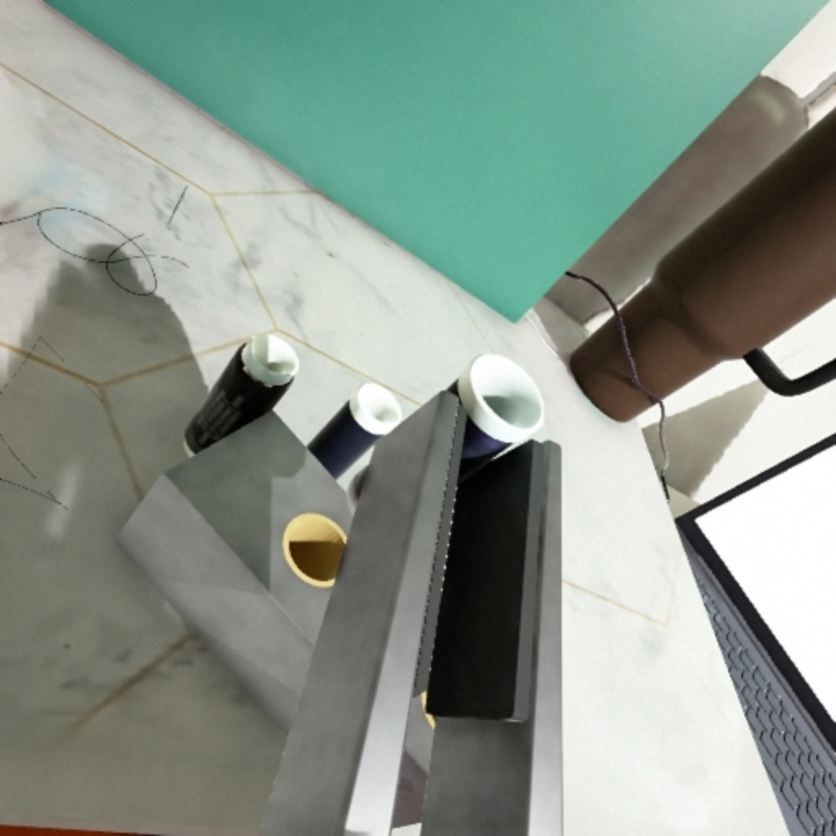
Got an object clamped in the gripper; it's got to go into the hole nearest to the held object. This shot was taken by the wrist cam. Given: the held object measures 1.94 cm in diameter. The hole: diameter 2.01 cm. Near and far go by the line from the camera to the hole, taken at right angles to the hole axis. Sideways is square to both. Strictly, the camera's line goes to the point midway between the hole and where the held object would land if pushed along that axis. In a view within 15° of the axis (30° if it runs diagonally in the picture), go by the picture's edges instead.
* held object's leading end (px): (377, 501)
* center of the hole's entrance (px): (318, 549)
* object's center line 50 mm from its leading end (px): (487, 409)
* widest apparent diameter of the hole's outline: 67 px
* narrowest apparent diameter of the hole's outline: 54 px
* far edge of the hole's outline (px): (338, 532)
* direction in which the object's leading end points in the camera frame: [-0.52, 0.50, 0.70]
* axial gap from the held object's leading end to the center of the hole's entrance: 30 mm
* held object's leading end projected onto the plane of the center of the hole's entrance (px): (322, 546)
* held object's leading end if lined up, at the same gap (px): (374, 504)
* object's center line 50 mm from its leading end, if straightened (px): (504, 399)

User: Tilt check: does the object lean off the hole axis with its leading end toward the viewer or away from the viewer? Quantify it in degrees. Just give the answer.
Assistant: away, 8.8°

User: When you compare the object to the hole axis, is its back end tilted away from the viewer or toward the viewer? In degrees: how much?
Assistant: toward, 8.8°
